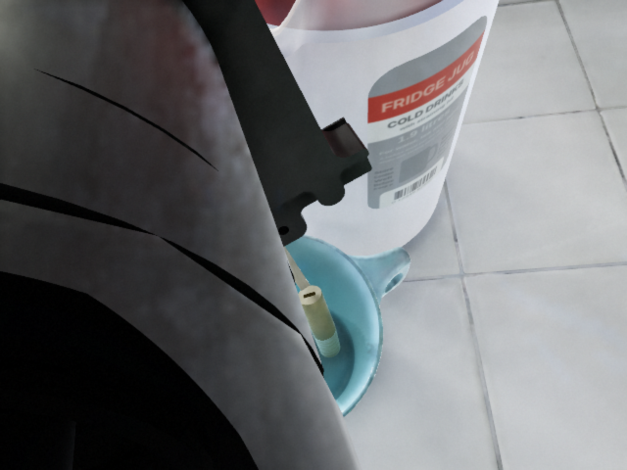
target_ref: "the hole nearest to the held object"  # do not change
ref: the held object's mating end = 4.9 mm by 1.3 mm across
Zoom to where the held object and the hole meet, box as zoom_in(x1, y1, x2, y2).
zoom_in(260, 230, 360, 330)
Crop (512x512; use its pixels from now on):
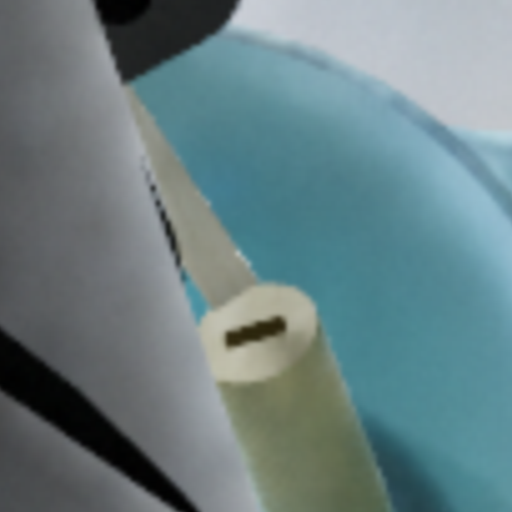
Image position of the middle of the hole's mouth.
[254, 332]
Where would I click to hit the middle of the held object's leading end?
[234, 294]
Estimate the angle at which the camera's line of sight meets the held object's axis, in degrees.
58 degrees
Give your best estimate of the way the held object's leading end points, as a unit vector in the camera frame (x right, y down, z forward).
[0.46, 0.76, 0.46]
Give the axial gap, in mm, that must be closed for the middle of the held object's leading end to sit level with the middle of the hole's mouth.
3.5 mm
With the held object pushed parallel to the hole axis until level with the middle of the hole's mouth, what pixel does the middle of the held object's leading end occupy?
[245, 319]
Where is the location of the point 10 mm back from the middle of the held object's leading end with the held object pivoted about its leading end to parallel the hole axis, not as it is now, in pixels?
[202, 217]
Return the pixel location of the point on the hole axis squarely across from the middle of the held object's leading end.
[244, 306]
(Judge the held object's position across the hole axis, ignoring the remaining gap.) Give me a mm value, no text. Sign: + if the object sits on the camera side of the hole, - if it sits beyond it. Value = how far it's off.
-1.9
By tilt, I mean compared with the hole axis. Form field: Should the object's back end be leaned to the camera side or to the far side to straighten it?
The back end should be leaned 11° to the camera side.
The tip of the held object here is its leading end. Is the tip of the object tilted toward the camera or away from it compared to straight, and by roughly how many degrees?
Toward the camera, 11°
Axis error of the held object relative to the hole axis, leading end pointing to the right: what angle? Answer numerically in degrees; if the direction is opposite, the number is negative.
+9
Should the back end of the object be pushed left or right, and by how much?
Right, 9°
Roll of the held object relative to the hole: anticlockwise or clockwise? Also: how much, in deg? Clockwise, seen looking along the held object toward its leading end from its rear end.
Unclear from this view: probably between 4 degrees anticlockwise and 34 degrees anticlockwise. I'd look again from closer, or from another side.
